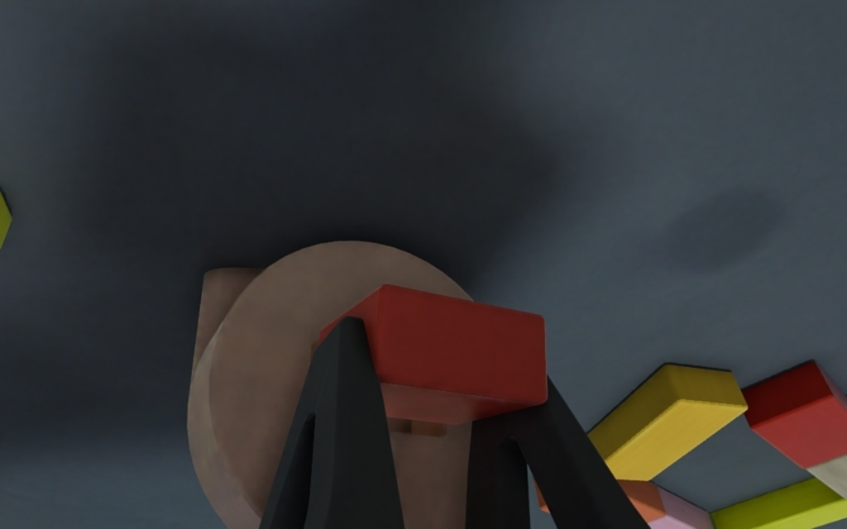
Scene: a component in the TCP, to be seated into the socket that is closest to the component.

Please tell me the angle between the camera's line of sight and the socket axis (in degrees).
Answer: 28°
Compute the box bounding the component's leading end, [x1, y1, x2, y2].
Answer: [310, 327, 459, 426]
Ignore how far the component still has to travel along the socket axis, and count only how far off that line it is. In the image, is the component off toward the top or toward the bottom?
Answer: Bottom
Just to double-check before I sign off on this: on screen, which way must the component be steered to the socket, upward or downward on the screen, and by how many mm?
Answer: Upward, 3.4 mm
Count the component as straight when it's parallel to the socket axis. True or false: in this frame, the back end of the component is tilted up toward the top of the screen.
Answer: False
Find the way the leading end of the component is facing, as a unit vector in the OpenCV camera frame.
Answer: [-0.45, 0.31, 0.84]
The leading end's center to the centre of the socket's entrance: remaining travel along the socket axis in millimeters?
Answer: 17.8 mm
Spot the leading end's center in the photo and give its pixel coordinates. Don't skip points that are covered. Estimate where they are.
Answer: (390, 378)
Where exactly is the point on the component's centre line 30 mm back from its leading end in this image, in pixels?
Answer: (469, 344)
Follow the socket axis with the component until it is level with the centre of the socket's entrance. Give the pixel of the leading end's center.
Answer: (355, 401)
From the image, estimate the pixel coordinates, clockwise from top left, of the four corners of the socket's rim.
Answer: (311, 339), (446, 362), (446, 438), (304, 420)
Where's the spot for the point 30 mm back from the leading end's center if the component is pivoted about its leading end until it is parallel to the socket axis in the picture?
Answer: (468, 325)
